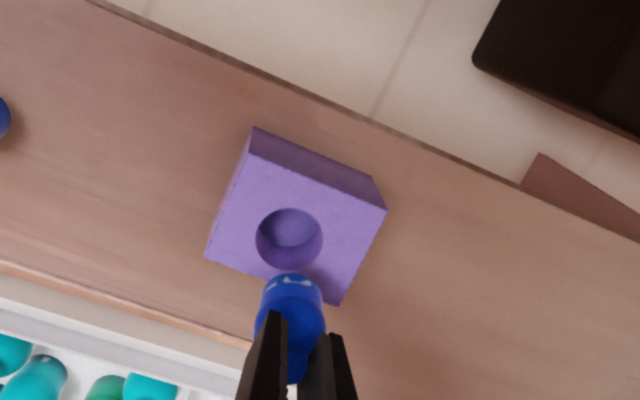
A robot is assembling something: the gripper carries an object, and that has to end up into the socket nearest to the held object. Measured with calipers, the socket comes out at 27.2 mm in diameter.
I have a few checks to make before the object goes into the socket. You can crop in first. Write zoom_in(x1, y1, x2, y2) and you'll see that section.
zoom_in(110, 110, 400, 400)
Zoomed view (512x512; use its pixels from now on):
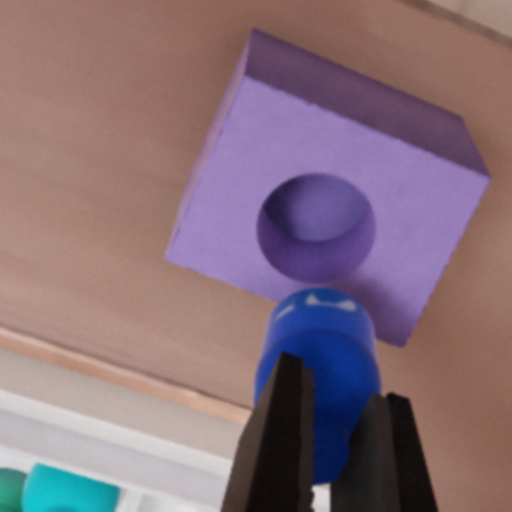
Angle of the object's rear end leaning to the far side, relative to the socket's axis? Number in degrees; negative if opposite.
5
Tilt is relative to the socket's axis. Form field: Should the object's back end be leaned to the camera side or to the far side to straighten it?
The back end should be leaned 5° to the camera side.
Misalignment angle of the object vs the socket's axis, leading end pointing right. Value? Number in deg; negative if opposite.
2
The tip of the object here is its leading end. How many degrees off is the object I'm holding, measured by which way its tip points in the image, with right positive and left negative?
2°
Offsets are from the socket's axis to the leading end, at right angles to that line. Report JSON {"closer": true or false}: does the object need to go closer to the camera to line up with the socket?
{"closer": true}
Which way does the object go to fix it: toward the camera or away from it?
Toward the camera, 16.8 mm.
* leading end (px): [319, 332]
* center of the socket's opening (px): [316, 229]
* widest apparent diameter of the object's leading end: 109 px
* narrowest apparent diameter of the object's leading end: 91 px
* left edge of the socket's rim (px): [256, 232]
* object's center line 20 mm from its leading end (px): [317, 388]
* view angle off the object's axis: 34°
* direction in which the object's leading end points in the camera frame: [-0.02, -0.42, 0.91]
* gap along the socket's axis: 17.6 mm
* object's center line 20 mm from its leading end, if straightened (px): [321, 381]
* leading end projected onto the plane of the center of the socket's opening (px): [318, 296]
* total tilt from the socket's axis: 6°
